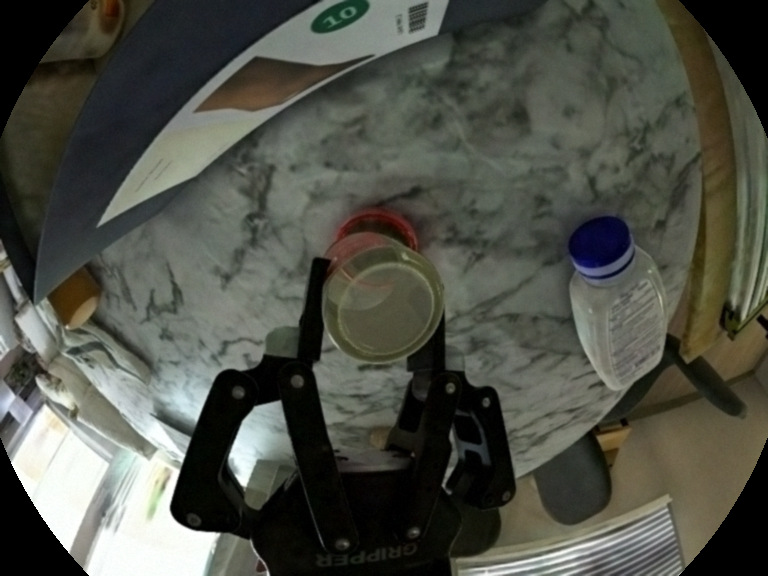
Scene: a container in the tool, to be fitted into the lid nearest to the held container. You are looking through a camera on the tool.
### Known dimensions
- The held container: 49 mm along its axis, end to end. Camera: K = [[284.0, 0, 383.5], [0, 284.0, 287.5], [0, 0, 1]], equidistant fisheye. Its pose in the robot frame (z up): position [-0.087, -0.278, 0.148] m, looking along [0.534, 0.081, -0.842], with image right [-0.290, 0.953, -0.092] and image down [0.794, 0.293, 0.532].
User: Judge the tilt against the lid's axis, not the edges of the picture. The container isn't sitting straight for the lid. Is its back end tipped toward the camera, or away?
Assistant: Toward
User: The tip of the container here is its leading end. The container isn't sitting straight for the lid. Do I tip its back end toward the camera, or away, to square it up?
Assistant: Away
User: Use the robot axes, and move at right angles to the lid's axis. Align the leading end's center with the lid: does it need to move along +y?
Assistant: Yes
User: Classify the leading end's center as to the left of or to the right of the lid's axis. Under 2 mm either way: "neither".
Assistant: Left
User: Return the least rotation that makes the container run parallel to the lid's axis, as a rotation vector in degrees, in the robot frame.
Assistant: [17, 18, 0]
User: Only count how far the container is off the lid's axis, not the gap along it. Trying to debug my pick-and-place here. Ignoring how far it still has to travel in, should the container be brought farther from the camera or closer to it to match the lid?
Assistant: Closer
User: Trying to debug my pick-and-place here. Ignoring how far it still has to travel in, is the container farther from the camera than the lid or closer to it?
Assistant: Farther
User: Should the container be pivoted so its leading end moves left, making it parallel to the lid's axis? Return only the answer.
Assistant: No
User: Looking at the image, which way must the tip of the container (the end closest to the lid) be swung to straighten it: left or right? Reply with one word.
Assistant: right
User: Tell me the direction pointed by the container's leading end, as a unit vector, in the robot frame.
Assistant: [0.30, -0.28, -0.91]
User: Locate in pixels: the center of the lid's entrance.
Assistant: [374, 253]
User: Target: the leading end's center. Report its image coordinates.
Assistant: [360, 272]
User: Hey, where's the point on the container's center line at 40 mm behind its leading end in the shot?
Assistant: [381, 303]
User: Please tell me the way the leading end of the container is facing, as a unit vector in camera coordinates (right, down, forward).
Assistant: [-0.27, -0.33, 0.90]
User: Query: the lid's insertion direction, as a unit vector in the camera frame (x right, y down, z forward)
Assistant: [0.09, -0.53, 0.84]
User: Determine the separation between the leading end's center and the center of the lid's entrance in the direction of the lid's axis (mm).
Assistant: 14.0 mm
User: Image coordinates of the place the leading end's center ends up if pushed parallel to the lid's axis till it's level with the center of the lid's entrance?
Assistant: [364, 260]
